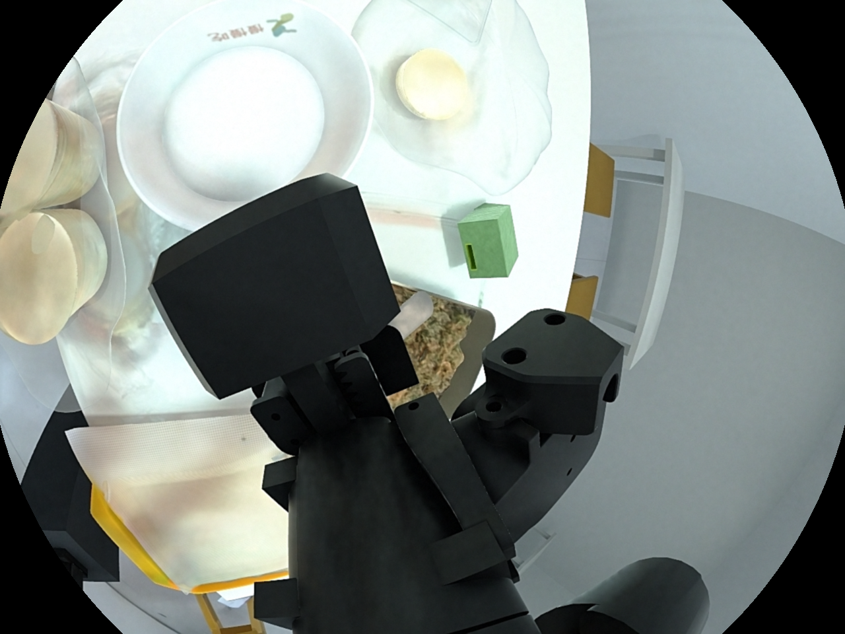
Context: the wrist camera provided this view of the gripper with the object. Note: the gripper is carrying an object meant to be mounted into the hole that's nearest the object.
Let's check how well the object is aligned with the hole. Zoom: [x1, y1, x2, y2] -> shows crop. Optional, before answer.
[380, 230, 510, 360]
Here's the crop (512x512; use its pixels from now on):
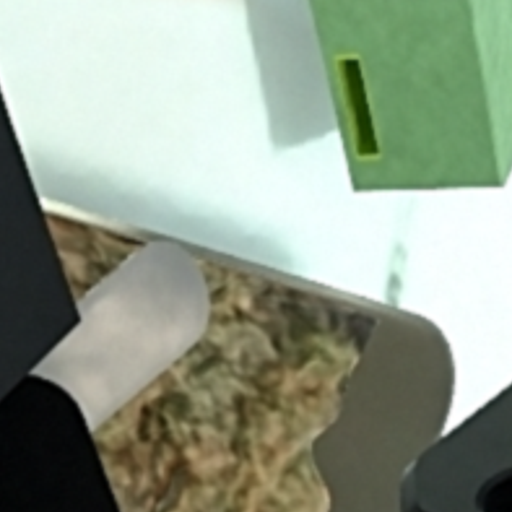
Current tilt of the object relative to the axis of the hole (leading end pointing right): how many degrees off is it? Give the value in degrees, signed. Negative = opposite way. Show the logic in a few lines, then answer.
Leading end at (198, 269)
30 mm back along its center line: (108, 347)
If it were straight, that would be at (125, 354)
The difference has a component of 18.4 px left
At about 5.26 px/mm, that's 18.4 / 5.26 = 3.5 mm
Its rear end leans asin(3.5 / 30) = 7° that way, so its leading end points right
=> +7
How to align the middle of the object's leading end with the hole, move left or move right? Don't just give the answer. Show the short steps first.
Leading end at (198, 269), hole at (357, 107)
Gap along the axis ≈ 85.1 mm
Pushed straight in, it lands at (343, 101)
Its miss has a component of 14.9 px left
Scale that way ≈ 3.87 px/mm
Offset = 14.9 / 3.87 = 3.9 mm
=> Right
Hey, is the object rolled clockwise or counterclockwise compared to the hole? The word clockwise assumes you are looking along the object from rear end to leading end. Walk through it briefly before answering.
Across its leading end, its midline runs from (185, 245) to (211, 292)
Matched to the hole, that would run from (192, 244) to (204, 293)
So it's rolled about 19° counterclockwise
=> Counterclockwise
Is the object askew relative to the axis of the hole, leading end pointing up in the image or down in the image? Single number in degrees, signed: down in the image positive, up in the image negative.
0
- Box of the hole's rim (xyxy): [335, 58, 379, 155]
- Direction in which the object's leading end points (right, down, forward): [0.55, -0.50, 0.67]
